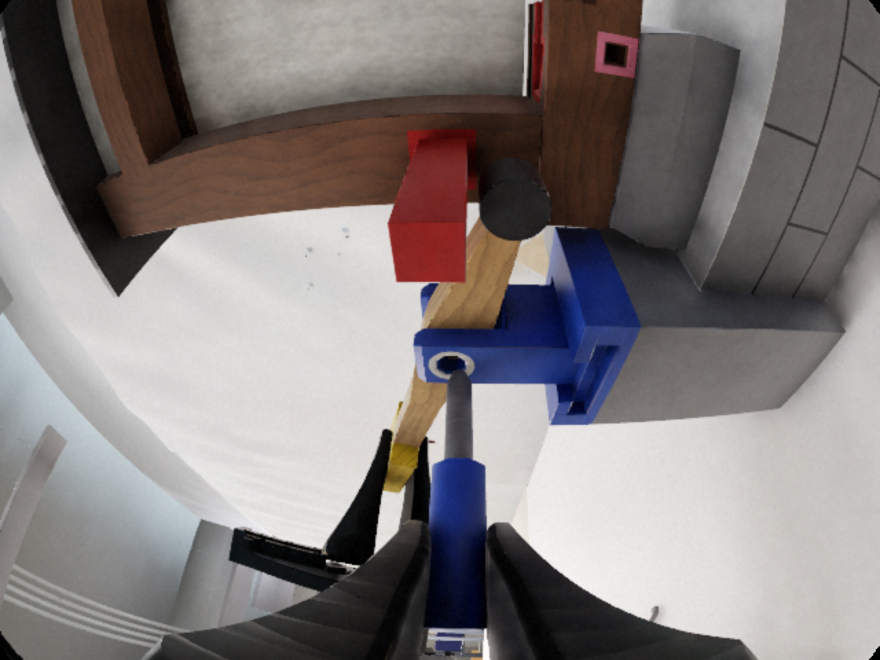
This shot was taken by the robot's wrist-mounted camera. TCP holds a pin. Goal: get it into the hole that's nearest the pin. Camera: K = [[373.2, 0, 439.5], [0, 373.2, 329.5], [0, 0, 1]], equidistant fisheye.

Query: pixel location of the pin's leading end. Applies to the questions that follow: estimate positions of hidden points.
(459,373)
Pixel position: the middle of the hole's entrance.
(451,366)
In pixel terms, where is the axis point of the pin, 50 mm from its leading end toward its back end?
(457,524)
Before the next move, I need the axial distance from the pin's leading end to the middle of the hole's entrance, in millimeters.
2 mm
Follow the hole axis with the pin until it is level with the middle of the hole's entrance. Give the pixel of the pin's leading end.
(459,369)
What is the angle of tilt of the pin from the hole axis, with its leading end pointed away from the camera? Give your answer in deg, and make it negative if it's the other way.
+4
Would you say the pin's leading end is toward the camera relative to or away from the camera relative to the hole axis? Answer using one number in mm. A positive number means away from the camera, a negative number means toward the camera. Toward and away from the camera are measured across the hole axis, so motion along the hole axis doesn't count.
+2
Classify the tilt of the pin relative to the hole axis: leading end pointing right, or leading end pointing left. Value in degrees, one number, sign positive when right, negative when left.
-1
